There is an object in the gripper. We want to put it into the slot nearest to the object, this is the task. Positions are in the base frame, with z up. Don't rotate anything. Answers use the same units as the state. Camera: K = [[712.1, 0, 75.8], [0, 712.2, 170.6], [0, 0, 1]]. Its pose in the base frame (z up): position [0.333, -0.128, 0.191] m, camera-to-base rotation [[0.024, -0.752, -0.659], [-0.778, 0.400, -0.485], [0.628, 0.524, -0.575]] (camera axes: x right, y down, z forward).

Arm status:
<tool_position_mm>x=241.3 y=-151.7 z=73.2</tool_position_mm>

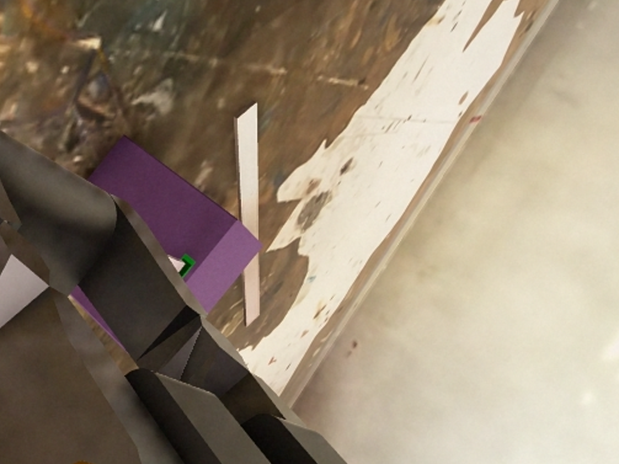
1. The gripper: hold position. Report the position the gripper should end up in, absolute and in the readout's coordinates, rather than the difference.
x=241.3 y=-151.7 z=73.2
